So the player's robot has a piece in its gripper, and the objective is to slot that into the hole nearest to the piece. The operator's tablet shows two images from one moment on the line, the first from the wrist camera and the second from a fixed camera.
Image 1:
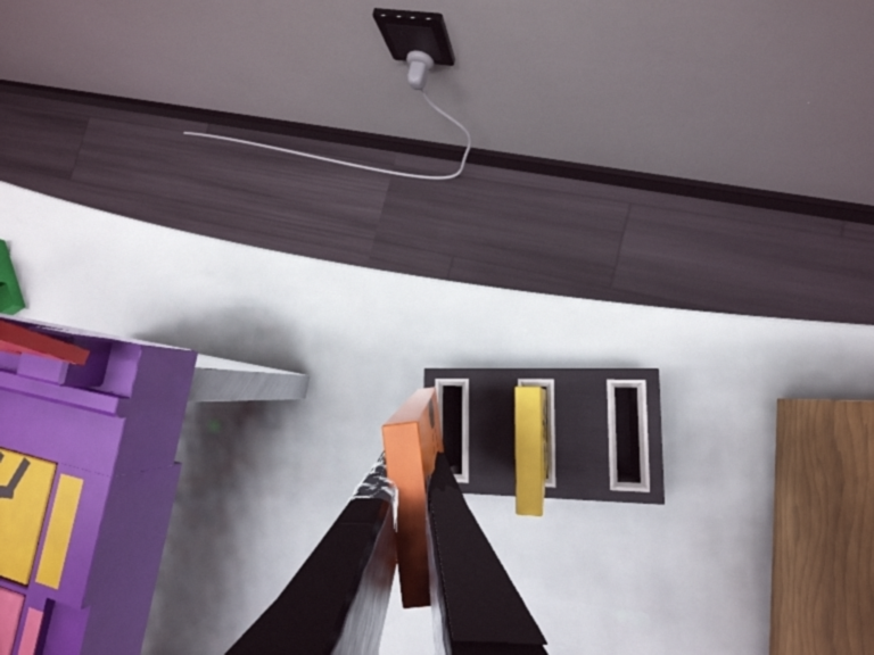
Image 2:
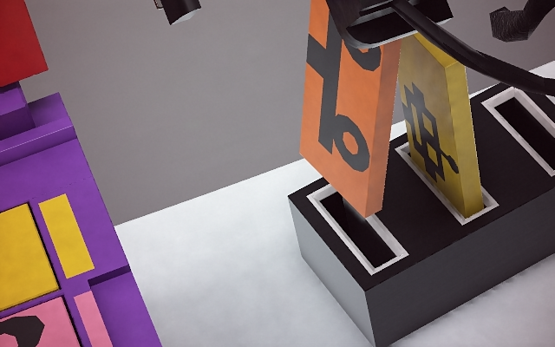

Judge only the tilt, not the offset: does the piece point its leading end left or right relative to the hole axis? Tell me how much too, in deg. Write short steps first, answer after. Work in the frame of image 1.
Leading end at (432, 434)
50 mm back along its center line: (423, 464)
If it were straight, that would be at (389, 448)
The difference has a component of 33.5 px right
At about 3.58 px/mm, that's 33.5 / 3.58 = 9.4 mm
Its rear end leans asin(9.4 / 50) = 11° that way, so its leading end points left
=> left, 11 deg
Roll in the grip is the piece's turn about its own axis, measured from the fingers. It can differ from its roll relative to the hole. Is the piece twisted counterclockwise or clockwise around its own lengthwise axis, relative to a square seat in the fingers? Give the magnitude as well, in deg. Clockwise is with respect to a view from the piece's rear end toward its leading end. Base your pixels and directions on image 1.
counterclockwise, 8 deg
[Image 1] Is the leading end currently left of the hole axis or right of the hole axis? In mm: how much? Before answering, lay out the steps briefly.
Leading end at (432, 434), hole at (451, 429)
Gap along the axis ≈ 23.1 mm
Pushed straight in, it lands at (445, 430)
Its miss has a component of 6.5 px left
Scale that way ≈ 2.4 px/mm
Offset = 6.5 / 2.4 = 2.7 mm
=> left, 2.7 mm
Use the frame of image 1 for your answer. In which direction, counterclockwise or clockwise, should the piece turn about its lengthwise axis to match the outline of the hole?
clockwise
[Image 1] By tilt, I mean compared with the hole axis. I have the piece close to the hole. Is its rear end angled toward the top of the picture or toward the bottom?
Bottom
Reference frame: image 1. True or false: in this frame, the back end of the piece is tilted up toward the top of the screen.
False
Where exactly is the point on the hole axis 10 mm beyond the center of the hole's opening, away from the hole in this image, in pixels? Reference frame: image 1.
(446, 431)
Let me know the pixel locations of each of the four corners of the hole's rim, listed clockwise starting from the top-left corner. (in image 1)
(439, 382), (464, 383), (463, 477), (438, 476)
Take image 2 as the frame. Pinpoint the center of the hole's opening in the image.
(356, 224)
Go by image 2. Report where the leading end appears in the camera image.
(340, 181)
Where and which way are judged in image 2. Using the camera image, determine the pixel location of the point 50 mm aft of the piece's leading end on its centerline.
(351, 65)
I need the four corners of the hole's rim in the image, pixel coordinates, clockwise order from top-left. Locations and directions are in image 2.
(313, 196), (341, 182), (401, 253), (372, 269)
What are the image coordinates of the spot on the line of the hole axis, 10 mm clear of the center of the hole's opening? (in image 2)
(352, 204)
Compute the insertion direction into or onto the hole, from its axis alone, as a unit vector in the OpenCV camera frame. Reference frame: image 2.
[0.16, 0.66, 0.73]
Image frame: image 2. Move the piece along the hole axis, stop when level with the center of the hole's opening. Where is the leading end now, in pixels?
(350, 229)
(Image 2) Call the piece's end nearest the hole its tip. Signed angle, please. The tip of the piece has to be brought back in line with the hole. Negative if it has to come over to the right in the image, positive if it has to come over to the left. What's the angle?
-12°
